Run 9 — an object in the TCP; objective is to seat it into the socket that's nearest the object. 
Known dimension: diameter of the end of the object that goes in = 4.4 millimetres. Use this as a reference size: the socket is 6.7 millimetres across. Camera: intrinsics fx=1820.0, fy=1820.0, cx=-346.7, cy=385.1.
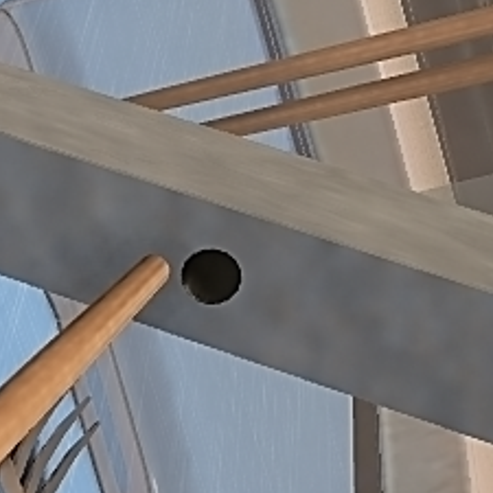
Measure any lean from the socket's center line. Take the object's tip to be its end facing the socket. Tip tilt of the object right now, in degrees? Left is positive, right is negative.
-9°

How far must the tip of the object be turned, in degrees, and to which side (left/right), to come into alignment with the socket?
9 degrees, left

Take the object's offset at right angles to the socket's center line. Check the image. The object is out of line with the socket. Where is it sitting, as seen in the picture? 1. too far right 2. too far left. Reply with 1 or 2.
2

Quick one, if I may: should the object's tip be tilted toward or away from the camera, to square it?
Away

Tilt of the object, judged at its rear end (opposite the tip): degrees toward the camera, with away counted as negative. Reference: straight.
-6°
